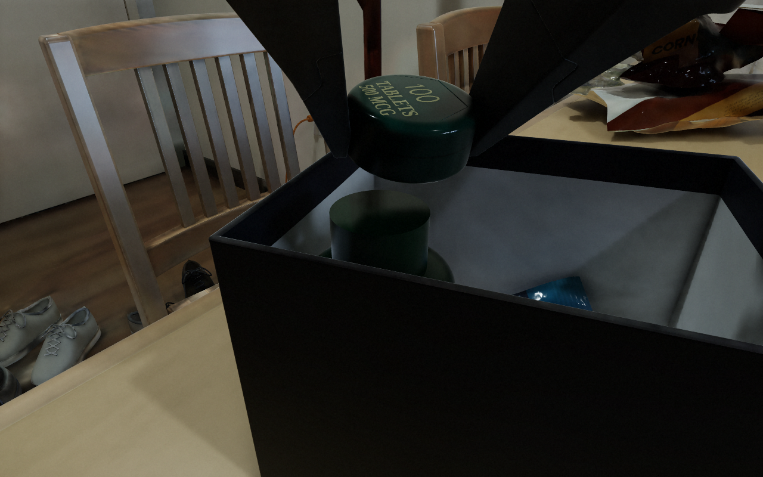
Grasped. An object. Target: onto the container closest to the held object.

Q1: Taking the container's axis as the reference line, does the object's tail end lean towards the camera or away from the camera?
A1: towards
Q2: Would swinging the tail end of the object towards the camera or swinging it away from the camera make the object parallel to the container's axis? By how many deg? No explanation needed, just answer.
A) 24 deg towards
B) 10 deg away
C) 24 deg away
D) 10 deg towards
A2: B
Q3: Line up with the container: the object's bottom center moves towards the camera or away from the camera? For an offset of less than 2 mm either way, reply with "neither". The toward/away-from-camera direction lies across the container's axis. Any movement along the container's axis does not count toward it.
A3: towards
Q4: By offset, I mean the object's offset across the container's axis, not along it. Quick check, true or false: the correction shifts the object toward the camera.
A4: True
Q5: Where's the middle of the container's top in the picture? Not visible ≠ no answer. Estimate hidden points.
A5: (379, 210)
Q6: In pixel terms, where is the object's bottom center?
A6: (407, 150)
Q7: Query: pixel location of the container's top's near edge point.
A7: (377, 236)
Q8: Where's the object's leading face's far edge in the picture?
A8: (407, 122)
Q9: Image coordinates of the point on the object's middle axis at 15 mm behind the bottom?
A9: (412, 106)
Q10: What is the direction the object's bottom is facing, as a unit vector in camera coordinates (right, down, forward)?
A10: [-0.08, 0.75, 0.65]
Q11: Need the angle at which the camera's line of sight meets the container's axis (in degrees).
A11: 63 deg
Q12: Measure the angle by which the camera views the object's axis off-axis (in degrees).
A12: 60 deg
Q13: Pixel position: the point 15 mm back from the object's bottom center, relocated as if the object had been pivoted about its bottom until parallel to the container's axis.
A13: (408, 103)
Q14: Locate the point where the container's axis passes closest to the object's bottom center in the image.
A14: (379, 169)
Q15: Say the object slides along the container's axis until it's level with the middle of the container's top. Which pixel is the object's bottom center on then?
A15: (405, 188)
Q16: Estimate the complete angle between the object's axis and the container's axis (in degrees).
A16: 11 deg
